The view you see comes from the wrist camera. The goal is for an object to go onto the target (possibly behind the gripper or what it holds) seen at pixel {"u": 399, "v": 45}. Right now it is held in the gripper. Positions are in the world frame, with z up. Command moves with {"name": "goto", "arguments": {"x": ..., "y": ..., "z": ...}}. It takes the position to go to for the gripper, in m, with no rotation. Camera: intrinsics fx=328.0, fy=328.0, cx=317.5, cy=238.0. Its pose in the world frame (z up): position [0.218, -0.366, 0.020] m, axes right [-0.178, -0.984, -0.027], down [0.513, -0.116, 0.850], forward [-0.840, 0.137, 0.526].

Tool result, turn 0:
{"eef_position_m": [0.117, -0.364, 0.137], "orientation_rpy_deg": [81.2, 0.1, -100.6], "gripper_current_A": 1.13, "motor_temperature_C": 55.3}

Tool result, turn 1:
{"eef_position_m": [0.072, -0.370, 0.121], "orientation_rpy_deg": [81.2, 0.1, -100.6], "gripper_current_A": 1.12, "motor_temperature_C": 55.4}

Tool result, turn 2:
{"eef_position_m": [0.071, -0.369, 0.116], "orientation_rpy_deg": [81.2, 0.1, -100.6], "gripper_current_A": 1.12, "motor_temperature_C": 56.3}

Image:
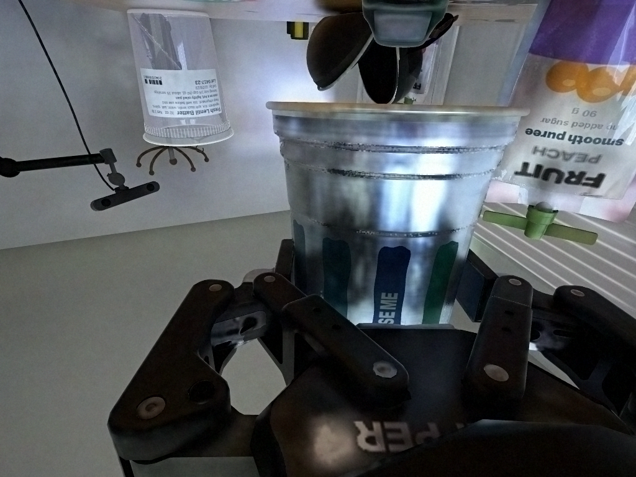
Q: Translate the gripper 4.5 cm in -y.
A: {"name": "goto", "arguments": {"x": 0.071, "y": -0.414, "z": 0.116}}
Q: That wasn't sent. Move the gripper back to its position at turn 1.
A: {"name": "goto", "arguments": {"x": 0.072, "y": -0.370, "z": 0.121}}
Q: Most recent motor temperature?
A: 56.3 C
